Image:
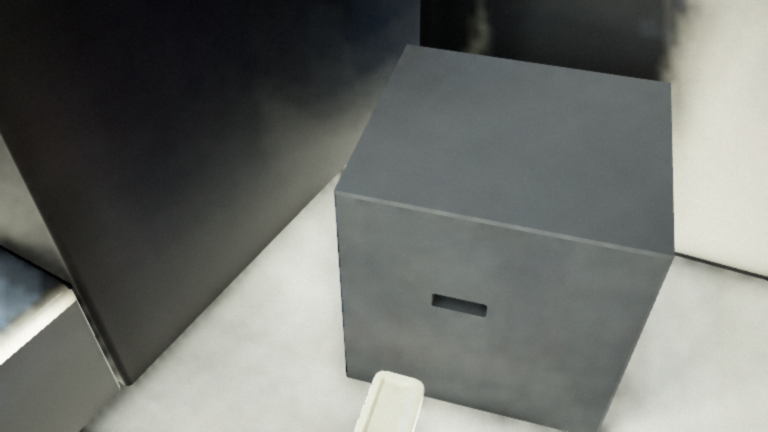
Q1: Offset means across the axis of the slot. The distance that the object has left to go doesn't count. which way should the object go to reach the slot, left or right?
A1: right
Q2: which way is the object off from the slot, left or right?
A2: left
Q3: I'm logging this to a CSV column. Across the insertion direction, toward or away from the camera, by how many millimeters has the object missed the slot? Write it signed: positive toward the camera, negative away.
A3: 0.6
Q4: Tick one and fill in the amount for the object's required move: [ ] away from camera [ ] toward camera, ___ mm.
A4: Away from camera, 0.6 mm
